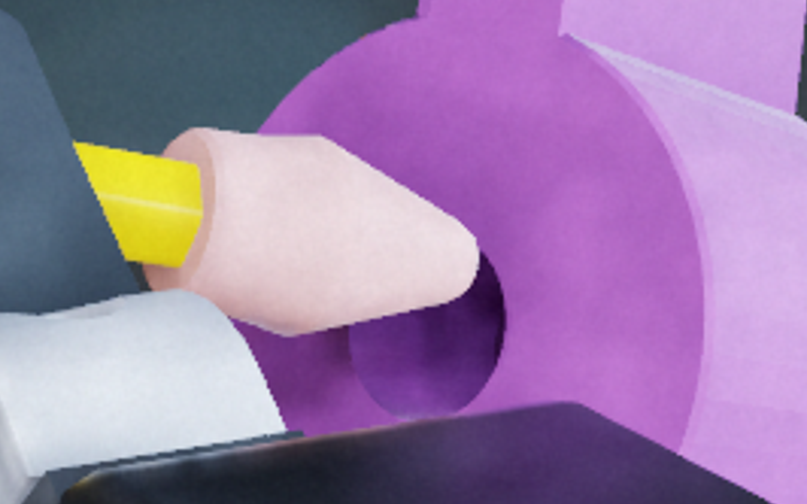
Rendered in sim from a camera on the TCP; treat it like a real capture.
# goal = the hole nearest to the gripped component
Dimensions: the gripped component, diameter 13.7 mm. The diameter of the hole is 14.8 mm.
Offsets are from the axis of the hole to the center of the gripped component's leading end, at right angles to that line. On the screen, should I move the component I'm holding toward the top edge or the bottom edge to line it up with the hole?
bottom
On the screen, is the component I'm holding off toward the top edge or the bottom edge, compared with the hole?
top
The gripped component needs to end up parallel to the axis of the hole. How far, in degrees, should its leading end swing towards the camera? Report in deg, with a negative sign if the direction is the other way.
-21
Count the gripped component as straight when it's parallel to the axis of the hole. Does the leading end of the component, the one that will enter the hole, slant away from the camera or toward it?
toward
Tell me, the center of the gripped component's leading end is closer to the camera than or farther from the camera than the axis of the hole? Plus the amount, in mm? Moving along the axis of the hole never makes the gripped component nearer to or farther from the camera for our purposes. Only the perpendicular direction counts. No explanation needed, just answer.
Closer, 9.3 mm
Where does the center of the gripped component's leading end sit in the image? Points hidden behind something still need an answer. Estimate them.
(458, 262)
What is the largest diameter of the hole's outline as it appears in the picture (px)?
195 px
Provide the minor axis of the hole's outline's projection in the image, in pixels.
155 px
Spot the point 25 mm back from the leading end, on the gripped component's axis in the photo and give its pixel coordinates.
(139, 208)
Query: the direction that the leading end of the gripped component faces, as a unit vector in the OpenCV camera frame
[0.86, 0.17, 0.48]
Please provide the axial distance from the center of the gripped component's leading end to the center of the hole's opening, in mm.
9.9 mm
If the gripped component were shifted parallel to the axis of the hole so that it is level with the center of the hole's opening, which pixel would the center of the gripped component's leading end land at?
(536, 278)
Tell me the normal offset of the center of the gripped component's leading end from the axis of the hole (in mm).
10.5 mm
